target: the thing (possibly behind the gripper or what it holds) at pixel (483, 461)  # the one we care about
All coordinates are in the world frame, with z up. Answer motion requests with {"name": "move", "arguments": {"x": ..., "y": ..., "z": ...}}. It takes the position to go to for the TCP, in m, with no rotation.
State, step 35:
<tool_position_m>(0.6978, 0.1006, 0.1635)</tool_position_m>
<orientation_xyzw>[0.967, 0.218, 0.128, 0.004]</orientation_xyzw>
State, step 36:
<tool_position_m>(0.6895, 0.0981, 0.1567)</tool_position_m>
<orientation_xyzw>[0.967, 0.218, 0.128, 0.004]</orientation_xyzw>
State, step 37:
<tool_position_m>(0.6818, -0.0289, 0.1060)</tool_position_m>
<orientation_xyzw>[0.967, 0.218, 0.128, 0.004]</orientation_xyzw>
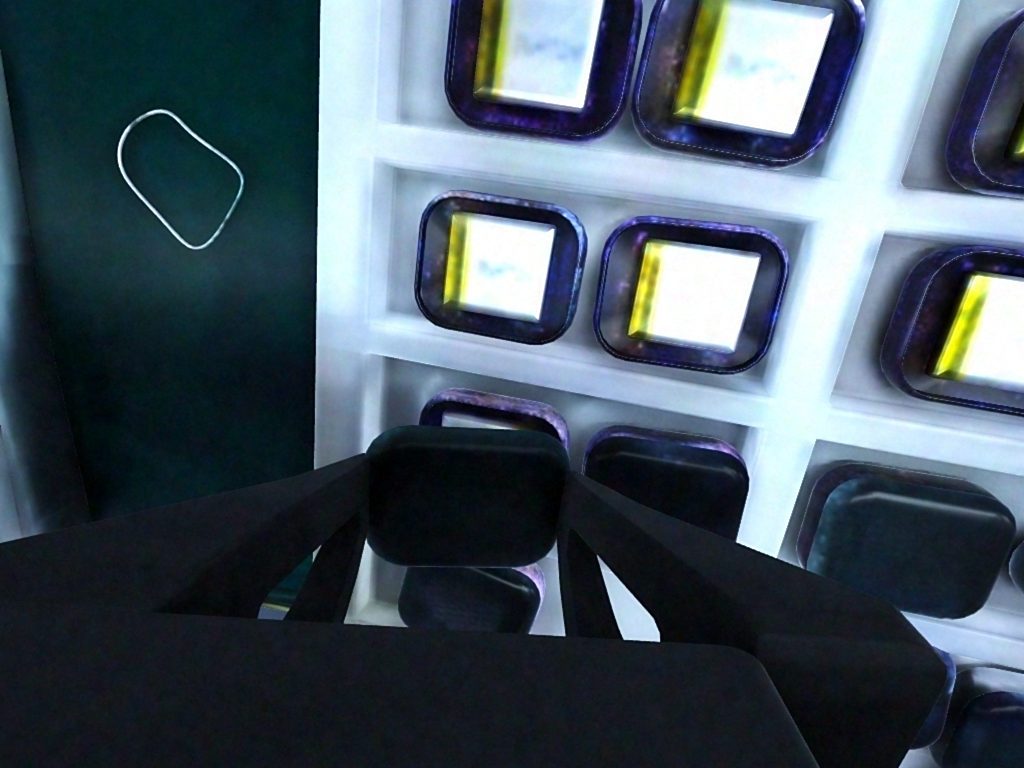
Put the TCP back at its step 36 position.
{"name": "move", "arguments": {"x": 0.6895, "y": 0.0981, "z": 0.1567}}

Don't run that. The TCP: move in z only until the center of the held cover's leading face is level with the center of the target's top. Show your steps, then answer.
Now at (0.6818, -0.0289, 0.1060)
Move by (0.0000, 0.0000, -0.0383)
x: 0.6818 + 0.0000 = 0.6818
y: -0.0289 + 0.0000 = -0.0289
z: 0.1060 - 0.0383 = 0.0677
=> {"name": "move", "arguments": {"x": 0.6818, "y": -0.0289, "z": 0.0677}}
